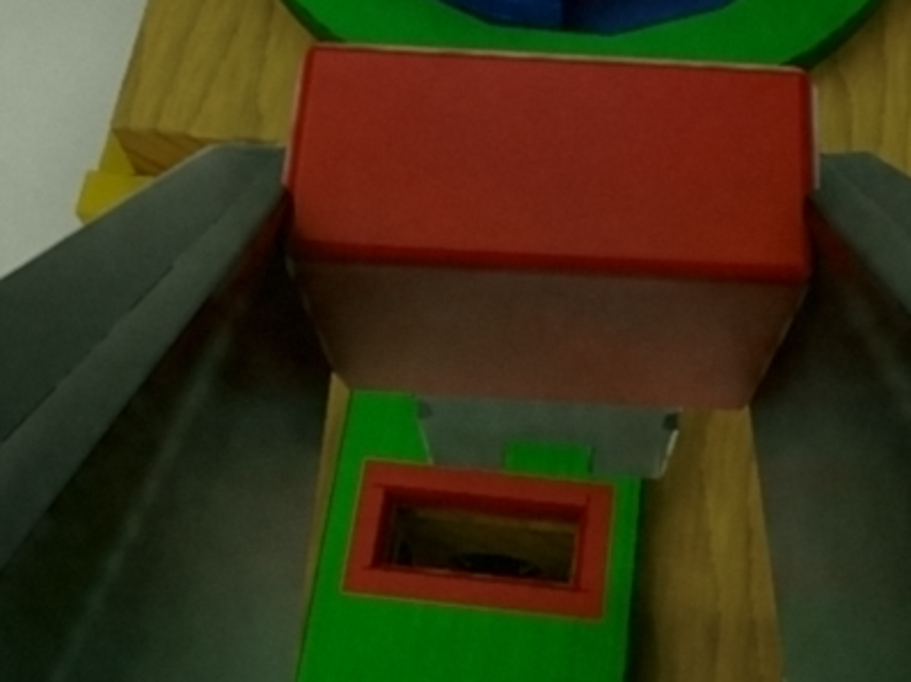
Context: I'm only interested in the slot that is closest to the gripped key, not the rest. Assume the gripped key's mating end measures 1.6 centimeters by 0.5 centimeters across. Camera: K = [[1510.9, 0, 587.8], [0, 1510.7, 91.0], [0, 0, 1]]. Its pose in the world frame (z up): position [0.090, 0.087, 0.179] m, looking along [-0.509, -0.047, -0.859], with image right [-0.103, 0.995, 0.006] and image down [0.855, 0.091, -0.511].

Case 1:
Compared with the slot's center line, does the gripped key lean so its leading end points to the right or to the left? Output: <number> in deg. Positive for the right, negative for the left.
-1

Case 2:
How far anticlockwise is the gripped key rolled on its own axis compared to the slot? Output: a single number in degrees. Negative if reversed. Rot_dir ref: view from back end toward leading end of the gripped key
3

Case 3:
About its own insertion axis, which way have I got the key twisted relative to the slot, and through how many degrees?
Counterclockwise, through 3 degrees.

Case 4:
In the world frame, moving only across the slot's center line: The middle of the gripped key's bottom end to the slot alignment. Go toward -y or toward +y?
-y

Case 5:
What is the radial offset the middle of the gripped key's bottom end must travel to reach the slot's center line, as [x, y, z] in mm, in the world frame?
[-0.7, -6.6, 0.0]

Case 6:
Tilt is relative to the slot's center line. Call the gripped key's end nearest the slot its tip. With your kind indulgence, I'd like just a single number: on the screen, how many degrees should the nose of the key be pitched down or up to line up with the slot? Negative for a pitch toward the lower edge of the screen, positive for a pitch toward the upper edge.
-4°

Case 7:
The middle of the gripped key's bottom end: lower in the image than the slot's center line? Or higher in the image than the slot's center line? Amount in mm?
lower, 1.3 mm

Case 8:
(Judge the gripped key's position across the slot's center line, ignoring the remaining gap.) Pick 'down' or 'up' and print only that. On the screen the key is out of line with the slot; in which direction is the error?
down

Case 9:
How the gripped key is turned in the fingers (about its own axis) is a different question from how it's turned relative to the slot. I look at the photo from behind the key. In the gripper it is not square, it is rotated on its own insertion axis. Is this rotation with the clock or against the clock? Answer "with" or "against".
with

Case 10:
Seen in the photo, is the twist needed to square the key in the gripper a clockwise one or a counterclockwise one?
It's a counterclockwise twist.

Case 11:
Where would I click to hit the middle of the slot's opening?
[480, 537]

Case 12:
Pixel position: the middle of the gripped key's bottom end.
[548, 450]

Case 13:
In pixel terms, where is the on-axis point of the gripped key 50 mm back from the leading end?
[553, 173]

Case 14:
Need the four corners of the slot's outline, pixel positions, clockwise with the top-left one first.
[389, 490], [582, 511], [574, 585], [376, 564]

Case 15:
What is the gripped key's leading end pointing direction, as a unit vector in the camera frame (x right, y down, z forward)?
[-0.03, 0.44, 0.90]

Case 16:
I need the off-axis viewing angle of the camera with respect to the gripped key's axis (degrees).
13°

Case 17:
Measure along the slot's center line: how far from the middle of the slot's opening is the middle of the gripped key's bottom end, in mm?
Hard to tell from nearly end-on: roughly 18 to 33 mm. A side view would settle it.

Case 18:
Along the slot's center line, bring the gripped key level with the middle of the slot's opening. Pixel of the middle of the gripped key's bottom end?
[553, 552]
